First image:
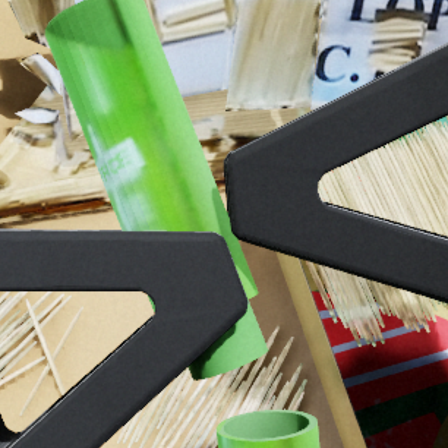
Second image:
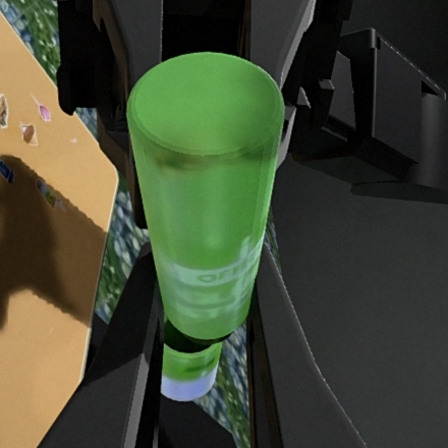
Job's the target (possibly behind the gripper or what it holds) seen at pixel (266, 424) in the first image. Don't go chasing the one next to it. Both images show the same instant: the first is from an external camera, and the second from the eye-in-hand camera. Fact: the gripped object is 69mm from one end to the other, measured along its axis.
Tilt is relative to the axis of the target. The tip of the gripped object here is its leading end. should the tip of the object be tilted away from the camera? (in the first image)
yes
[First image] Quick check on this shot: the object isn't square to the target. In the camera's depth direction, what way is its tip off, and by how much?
Toward the camera, 5°
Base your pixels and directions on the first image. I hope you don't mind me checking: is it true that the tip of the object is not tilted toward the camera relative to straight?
No
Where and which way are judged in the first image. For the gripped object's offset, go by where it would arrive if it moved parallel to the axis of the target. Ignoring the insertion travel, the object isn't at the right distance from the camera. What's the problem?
It's too close to the camera.
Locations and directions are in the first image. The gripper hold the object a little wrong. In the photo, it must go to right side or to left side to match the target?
Right side
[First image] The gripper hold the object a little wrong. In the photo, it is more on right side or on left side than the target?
Left side
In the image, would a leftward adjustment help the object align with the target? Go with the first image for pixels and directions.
No
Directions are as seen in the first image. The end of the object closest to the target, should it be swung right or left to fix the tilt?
It should be swung left.
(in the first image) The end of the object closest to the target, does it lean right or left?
It leans right.
